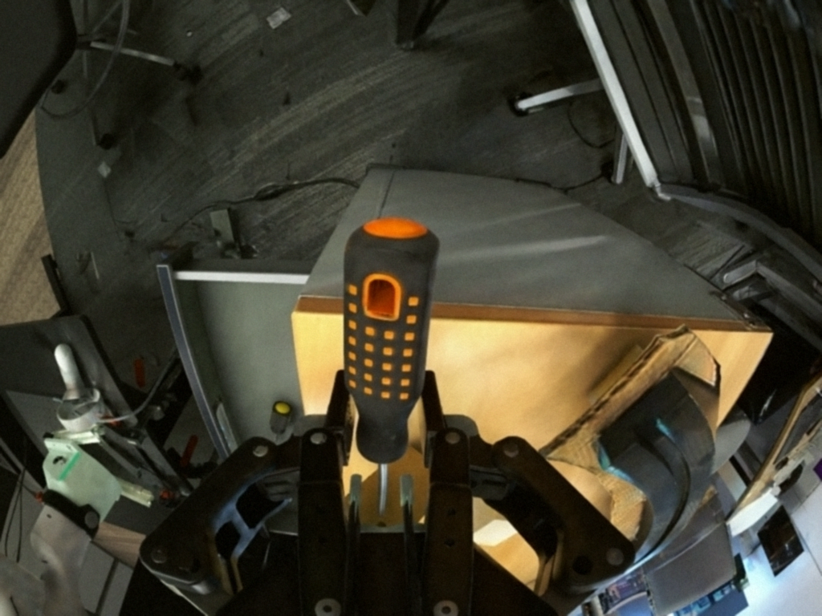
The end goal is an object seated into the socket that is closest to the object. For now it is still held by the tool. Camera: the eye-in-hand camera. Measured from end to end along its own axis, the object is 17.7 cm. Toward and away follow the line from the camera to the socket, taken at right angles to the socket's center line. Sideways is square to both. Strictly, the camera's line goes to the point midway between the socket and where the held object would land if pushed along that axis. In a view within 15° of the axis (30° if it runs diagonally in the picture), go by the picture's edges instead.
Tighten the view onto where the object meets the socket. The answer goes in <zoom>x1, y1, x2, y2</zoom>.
<zoom>340, 460, 440, 560</zoom>
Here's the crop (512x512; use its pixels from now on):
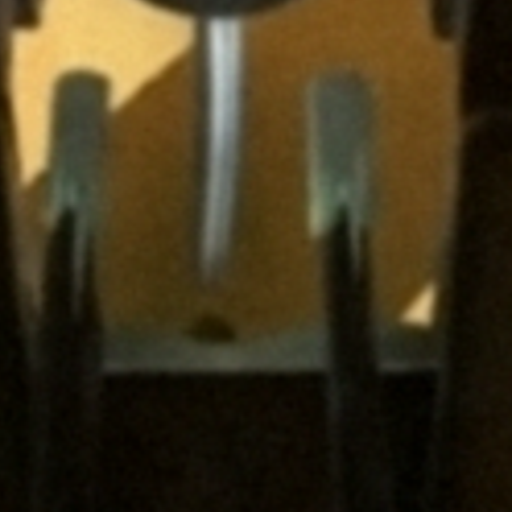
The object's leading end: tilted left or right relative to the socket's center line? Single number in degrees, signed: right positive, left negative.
16
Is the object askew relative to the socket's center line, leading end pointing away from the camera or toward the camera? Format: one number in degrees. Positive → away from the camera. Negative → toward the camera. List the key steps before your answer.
Leading end at (206,287)
50 mm back along its center line: (214,64)
If it were straight, that would be at (387,85)
The difference has a component of 76.3 px toward the camera
At about 7.44 px/mm, that's 76.3 / 7.44 = 10.3 mm
Its back end leans asin(10.3 / 50) = 12° that way, so its leading end points away from the camera
Final answer: 12
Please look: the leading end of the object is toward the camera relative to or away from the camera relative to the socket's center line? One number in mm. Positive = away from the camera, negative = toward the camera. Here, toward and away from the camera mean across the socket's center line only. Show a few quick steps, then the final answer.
Leading end at (206,287), socket at (212,336)
Gap along the axis ≈ 2.1 mm
Pushed straight in, it lands at (199,294)
Its miss has a component of 24.4 px away from the camera
Scale that way ≈ 6.74 px/mm
Offset = 24.4 / 6.74 = 3.6 mm
Final answer: 3.6
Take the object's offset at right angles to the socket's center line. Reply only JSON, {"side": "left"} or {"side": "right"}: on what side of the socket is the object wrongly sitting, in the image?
{"side": "left"}
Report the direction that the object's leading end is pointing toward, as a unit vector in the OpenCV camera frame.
[-0.08, 0.87, 0.48]
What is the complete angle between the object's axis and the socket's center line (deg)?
20°
